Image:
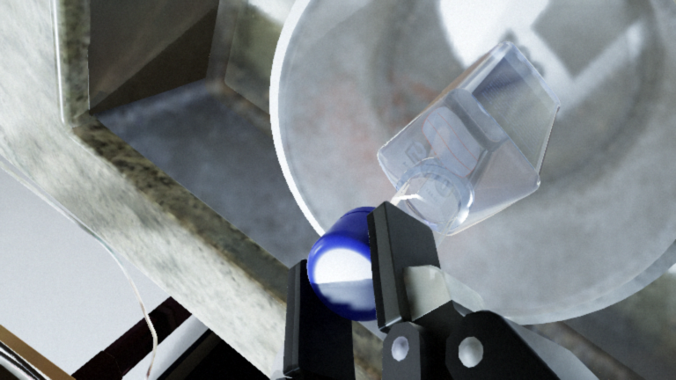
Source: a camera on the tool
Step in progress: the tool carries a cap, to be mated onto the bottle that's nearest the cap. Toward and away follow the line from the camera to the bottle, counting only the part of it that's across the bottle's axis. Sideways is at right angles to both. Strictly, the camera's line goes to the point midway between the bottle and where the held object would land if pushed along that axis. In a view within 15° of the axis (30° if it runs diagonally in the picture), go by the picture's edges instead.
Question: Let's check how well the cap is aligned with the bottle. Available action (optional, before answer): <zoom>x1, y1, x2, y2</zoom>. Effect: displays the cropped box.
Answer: <zoom>320, 110, 500, 290</zoom>
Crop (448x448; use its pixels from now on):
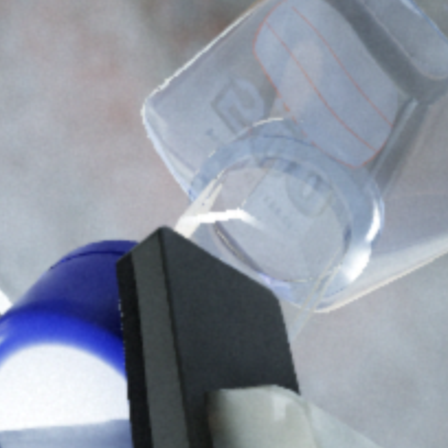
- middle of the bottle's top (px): (235, 282)
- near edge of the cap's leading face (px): (190, 263)
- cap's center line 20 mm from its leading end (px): (75, 419)
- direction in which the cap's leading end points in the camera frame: [0.43, -0.33, 0.84]
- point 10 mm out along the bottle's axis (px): (212, 316)
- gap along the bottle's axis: 25.2 mm
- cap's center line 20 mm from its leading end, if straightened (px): (66, 436)
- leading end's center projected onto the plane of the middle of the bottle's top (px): (200, 256)
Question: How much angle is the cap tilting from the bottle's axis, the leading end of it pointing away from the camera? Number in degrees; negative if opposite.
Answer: 9
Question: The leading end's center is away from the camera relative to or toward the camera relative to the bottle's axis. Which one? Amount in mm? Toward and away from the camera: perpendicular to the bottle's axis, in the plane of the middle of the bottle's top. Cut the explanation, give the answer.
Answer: toward, 0.4 mm
